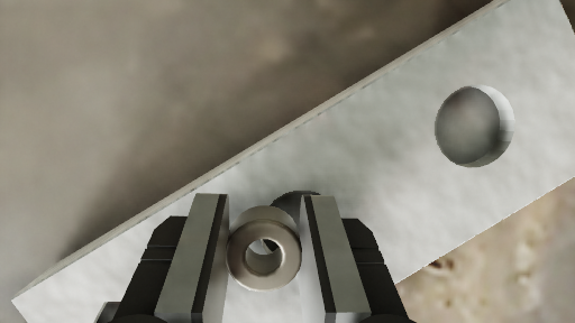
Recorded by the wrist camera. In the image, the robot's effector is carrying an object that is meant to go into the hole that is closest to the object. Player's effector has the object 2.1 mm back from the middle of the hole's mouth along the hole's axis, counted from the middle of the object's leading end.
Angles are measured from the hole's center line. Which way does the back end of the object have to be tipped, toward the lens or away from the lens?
Toward the lens
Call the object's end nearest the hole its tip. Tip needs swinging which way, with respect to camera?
Away from the camera.
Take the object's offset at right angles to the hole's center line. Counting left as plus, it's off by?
9.2 mm
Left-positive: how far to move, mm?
-9.2 mm
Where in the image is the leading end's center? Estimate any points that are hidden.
(264, 238)
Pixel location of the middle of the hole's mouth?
(301, 230)
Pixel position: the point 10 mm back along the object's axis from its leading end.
(263, 255)
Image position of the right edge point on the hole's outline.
(341, 222)
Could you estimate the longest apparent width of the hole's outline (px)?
83 px
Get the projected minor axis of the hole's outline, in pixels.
80 px
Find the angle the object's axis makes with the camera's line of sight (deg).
22°
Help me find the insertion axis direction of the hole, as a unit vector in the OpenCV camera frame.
[-0.07, -0.13, 0.99]
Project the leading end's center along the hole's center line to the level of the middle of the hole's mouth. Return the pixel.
(263, 235)
